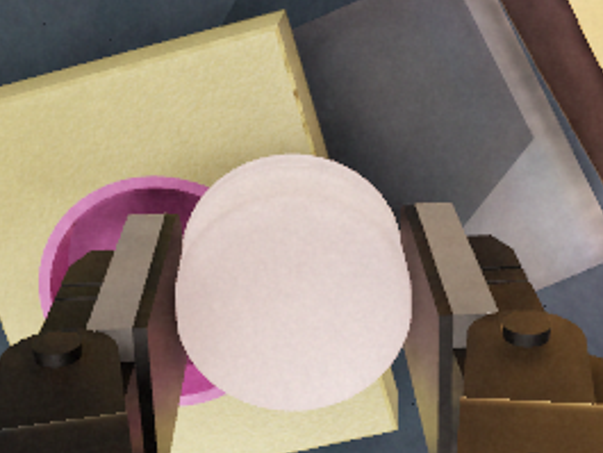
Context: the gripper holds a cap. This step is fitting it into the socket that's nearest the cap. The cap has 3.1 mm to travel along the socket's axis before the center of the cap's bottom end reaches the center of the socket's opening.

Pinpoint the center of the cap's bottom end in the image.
[292, 257]
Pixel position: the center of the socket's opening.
[162, 295]
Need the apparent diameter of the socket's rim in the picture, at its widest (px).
228
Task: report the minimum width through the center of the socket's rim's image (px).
204
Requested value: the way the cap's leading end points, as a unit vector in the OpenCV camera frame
[-0.04, -0.34, 0.94]
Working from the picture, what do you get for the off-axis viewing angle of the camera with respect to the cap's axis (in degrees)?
25
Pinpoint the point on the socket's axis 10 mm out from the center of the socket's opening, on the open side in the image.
[148, 324]
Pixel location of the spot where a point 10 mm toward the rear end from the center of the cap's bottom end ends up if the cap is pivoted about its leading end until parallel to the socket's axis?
[285, 285]
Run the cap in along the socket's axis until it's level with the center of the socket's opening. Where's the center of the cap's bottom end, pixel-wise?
[294, 249]
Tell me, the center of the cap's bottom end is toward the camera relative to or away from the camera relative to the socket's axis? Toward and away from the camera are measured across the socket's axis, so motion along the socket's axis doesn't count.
Toward
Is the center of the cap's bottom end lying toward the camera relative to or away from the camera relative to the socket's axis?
Toward
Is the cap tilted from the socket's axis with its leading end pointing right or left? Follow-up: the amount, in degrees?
6° left
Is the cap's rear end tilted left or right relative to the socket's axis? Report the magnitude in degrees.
6° right
